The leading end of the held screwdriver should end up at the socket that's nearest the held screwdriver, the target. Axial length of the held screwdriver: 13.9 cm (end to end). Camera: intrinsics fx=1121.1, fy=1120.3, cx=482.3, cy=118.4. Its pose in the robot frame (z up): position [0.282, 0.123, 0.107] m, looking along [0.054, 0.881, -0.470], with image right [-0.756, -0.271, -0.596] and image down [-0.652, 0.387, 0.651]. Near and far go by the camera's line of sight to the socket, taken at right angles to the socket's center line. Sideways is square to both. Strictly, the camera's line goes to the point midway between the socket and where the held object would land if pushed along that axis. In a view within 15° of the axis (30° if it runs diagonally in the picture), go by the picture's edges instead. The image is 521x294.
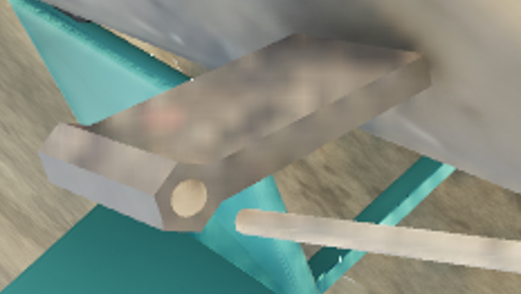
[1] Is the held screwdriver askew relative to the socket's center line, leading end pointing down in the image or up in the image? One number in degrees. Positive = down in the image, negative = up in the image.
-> 8.3

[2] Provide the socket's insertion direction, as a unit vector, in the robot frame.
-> [0.67, 0.74, 0.00]

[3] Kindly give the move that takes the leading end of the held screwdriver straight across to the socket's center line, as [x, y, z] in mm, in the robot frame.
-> [6.7, -6.1, 4.3]

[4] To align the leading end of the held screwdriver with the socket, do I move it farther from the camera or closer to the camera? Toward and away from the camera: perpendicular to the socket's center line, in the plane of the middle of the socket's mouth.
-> Closer

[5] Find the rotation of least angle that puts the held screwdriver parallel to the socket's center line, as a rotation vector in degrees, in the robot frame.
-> [-7, 7, 1]

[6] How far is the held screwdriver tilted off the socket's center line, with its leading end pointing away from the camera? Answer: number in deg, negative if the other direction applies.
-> -5.8
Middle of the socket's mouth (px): (189, 197)
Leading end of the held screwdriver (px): (243, 220)
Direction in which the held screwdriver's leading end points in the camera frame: [-0.81, -0.05, 0.59]
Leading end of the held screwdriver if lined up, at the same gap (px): (198, 201)
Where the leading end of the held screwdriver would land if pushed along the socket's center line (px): (234, 217)
